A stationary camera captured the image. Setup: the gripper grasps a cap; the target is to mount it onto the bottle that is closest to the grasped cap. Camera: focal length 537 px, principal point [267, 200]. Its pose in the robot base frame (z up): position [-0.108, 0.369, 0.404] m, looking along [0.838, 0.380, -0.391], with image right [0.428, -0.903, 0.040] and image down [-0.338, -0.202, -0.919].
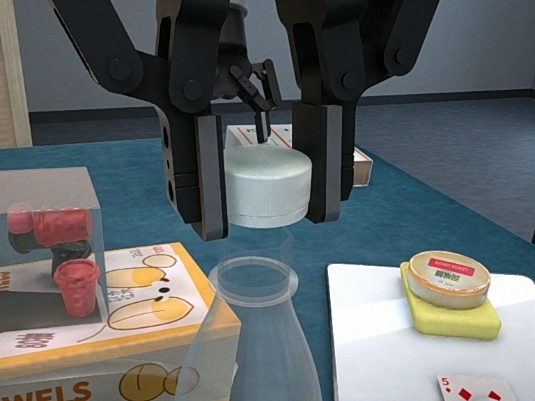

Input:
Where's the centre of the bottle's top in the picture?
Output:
[255, 234]

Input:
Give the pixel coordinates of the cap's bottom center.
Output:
[260, 207]

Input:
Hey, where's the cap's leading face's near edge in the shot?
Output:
[259, 228]

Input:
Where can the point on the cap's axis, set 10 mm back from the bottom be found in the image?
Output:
[261, 178]

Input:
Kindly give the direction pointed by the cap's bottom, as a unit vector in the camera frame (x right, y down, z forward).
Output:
[-0.03, 0.92, 0.40]

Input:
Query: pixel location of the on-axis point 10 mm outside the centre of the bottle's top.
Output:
[256, 206]

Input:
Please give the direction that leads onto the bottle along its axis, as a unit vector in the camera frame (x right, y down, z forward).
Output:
[-0.04, 0.92, 0.39]

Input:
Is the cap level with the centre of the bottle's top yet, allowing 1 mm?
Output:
No

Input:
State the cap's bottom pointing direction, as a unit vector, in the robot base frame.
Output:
[0.01, -0.01, -1.00]

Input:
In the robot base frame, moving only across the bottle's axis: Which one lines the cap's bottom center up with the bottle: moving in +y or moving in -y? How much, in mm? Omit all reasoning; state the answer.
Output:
2 mm +y

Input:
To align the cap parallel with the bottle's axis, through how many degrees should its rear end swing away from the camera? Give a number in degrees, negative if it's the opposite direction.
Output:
+0.5

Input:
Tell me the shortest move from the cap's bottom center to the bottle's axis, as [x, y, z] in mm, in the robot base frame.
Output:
[1.7, 2.4, 0.0]

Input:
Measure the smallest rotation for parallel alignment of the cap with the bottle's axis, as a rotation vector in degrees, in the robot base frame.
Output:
[0, 1, 0]

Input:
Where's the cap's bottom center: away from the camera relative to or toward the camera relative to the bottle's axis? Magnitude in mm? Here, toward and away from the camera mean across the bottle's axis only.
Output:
3 mm toward
